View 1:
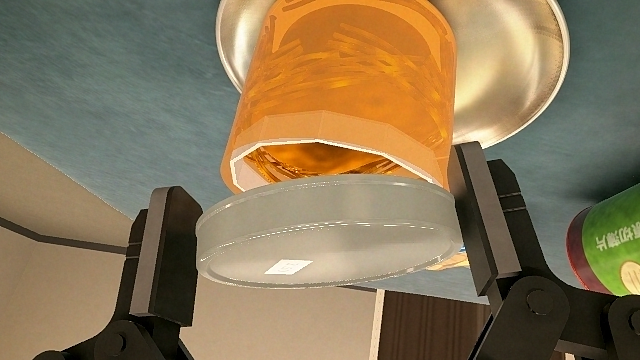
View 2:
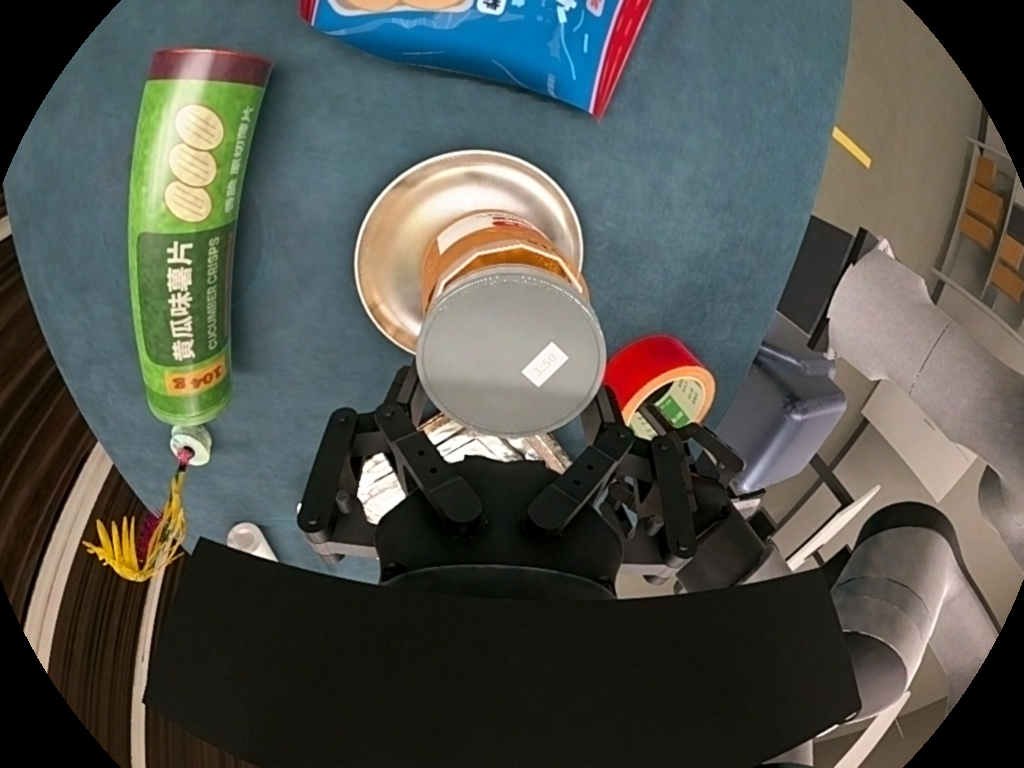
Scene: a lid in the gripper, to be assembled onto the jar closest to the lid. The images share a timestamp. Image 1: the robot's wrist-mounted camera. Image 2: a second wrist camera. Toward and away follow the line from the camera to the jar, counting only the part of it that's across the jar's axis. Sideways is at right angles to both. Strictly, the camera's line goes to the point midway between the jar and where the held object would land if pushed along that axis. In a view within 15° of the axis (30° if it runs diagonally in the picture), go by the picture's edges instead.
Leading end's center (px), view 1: (327, 226)
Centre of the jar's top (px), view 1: (332, 194)
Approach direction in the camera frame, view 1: [0.18, -0.90, 0.41]
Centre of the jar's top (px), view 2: (509, 321)
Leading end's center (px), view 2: (511, 352)
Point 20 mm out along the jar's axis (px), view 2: (520, 343)
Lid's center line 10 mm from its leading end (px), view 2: (510, 363)
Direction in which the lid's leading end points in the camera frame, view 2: [0.01, -0.56, 0.83]
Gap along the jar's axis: 15.2 mm
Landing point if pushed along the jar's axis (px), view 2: (503, 335)
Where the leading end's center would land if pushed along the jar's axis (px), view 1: (334, 185)

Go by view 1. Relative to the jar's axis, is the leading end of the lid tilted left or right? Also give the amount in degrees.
Left, 15°

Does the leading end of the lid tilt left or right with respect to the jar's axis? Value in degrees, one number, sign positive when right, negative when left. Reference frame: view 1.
-15

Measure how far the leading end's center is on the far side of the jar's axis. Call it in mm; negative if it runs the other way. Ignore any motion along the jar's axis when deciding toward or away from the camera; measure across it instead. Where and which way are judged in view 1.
-8.3

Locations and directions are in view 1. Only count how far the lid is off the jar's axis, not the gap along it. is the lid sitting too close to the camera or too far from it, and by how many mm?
too close to the camera, 8.3 mm

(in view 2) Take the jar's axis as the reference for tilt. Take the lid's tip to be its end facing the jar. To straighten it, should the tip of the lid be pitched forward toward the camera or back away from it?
The tip should be pitched forward toward the camera.

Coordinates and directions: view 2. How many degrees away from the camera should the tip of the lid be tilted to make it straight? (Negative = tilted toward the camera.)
-10°

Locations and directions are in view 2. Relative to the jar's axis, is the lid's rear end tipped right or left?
Left

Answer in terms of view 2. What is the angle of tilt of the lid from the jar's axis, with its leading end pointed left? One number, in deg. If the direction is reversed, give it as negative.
-12
